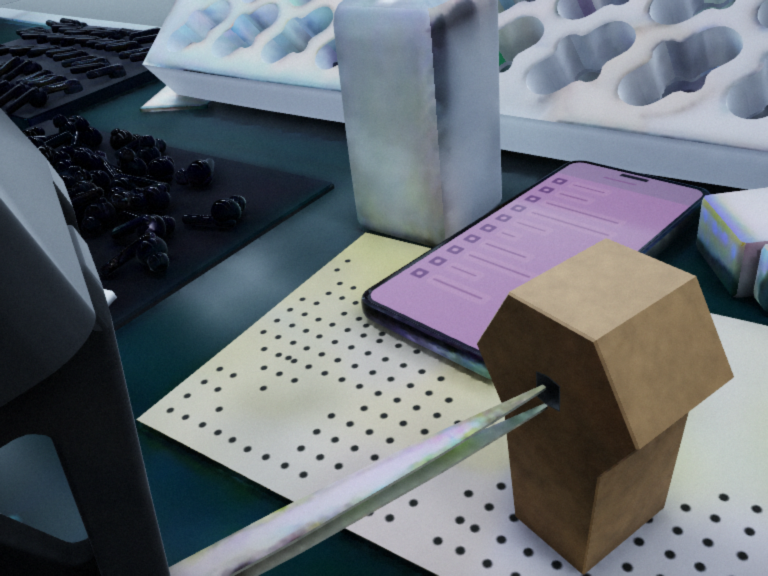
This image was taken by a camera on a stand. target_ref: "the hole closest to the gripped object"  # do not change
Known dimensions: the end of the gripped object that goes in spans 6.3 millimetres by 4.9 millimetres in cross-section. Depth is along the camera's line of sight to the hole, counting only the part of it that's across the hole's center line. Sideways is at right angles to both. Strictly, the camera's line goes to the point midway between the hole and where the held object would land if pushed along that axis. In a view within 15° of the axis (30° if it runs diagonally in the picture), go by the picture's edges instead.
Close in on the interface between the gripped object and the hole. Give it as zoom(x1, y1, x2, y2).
zoom(430, 290, 620, 480)
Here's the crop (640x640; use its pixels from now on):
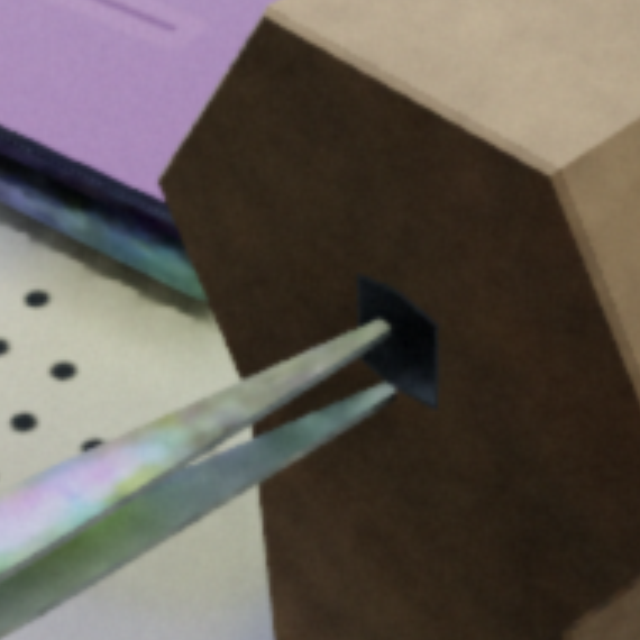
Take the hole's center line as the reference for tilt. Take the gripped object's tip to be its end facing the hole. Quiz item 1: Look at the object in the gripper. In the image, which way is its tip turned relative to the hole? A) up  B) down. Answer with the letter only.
B
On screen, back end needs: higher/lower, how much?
Lower, 5°
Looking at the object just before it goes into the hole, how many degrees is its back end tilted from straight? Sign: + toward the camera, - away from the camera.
-7°
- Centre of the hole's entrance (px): (397, 341)
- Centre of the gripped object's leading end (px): (389, 358)
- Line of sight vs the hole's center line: 57°
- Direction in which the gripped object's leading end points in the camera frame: [0.87, -0.37, 0.31]
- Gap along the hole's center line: 1.5 mm
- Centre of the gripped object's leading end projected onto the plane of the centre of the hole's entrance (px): (405, 347)
